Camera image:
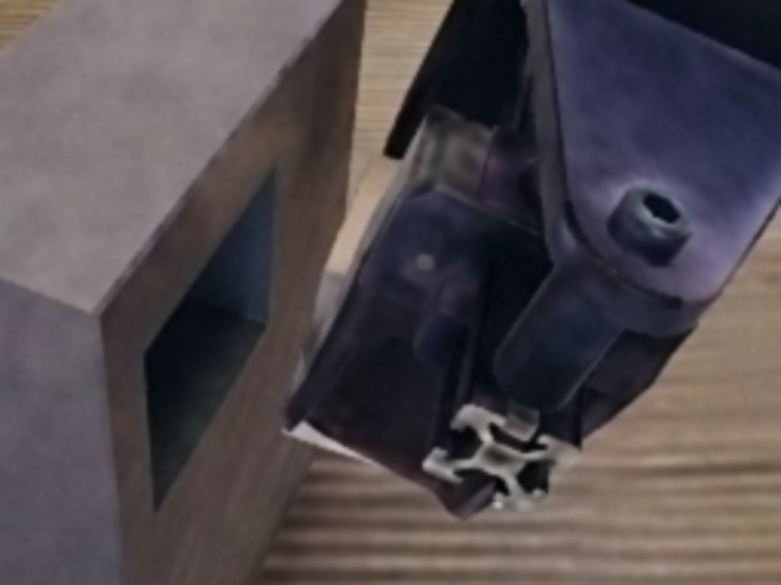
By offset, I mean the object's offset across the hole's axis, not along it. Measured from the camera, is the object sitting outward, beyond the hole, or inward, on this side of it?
Outward
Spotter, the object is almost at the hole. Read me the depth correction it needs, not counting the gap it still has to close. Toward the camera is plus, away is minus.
+12.6 mm
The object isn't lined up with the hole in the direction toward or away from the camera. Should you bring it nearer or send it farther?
Nearer
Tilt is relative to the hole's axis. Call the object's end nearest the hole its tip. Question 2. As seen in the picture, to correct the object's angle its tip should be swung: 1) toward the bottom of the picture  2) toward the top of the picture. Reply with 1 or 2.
2
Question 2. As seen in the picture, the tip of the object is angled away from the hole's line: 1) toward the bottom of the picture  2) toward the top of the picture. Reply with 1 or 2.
1
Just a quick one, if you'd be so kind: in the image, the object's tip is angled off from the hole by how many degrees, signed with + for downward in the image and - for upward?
+2°
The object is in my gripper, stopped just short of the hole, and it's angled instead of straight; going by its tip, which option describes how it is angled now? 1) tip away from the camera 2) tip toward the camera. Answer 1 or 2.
2
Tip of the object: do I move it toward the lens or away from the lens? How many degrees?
Away from the lens, 9°
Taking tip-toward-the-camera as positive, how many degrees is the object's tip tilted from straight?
9 degrees
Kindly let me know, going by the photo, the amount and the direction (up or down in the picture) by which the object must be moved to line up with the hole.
Down, 11.2 mm
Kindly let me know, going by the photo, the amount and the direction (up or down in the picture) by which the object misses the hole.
Up, 11.2 mm
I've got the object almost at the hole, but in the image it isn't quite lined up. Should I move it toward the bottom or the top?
bottom
